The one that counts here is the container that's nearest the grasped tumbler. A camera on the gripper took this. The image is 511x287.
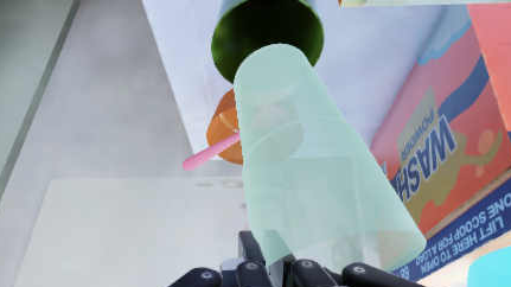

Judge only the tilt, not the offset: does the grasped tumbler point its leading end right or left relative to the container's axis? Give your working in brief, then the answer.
Leading end at [269, 77]
50 mm back along its center line: [287, 127]
If it were straight, that would be at [268, 133]
The difference has a component of 18.3 px right
At about 1.59 px/mm, that's 18.3 / 1.59 = 11.5 mm
Its tail end leans asin(11.5 / 50) = 13° that way, so its leading end points left
Answer: Left
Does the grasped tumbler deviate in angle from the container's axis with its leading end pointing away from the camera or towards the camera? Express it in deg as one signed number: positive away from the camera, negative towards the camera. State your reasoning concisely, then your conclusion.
Leading end at [269, 77]
50 mm back along its center line: [287, 127]
If it were straight, that would be at [268, 133]
The difference has a component of 3.7 px towards the camera
At about 1.01 px/mm, that's 3.7 / 1.01 = 3.7 mm
Its tail end leans asin(3.7 / 50) = 4° that way, so its leading end points away from the camera
Answer: +4
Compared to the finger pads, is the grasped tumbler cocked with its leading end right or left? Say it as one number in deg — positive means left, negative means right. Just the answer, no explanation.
+5
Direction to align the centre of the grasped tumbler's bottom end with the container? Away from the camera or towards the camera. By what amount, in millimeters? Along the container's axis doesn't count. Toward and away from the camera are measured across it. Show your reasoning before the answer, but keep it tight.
Leading end at [269, 77], container at [265, 49]
Gap along the axis ≈ 14.0 mm
Pushed straight in, it lands at [270, 64]
Its miss has a component of 14.4 px away from the camera
Scale that way ≈ 1.19 px/mm
Offset = 14.4 / 1.19 = 12.1 mm
Answer: 12.1 mm towards
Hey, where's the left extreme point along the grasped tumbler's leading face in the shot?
[233, 85]
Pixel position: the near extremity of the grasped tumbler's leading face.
[270, 43]
